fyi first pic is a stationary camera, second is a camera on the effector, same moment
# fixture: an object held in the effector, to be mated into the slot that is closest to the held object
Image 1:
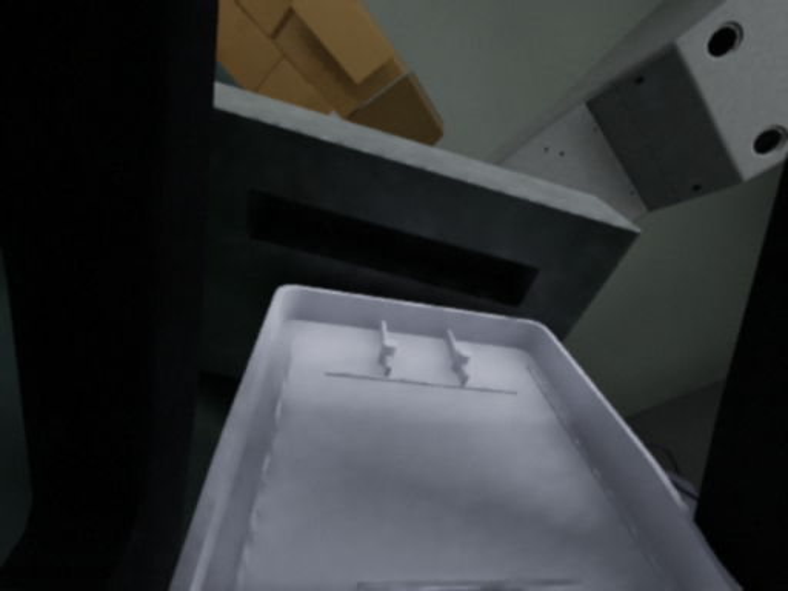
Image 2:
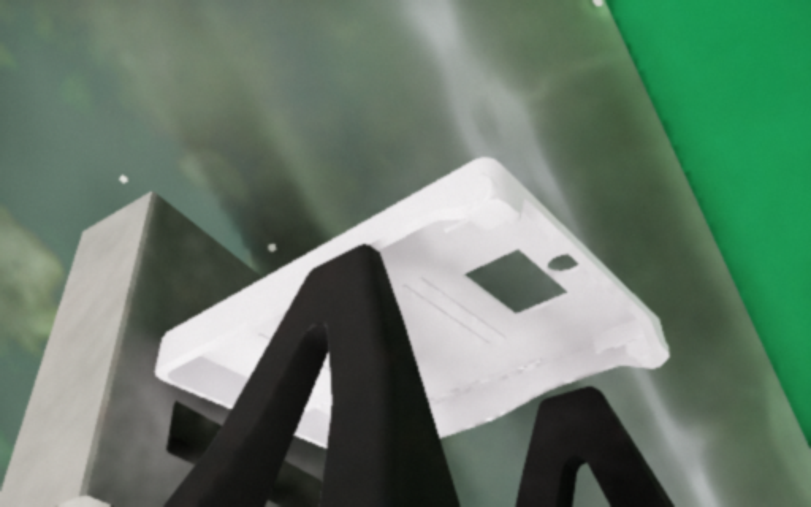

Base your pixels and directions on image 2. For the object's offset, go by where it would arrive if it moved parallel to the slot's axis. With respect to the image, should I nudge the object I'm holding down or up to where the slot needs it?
down
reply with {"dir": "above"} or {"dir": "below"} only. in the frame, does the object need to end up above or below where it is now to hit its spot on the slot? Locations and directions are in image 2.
{"dir": "below"}
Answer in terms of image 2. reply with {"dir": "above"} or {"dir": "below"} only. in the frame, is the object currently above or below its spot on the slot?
{"dir": "above"}
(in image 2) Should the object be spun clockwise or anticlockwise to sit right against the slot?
clockwise
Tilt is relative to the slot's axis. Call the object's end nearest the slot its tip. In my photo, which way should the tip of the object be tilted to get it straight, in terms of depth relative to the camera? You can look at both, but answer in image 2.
Toward the camera
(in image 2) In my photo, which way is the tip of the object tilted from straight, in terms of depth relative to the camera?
Away from the camera
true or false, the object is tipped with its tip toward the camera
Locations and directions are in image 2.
false
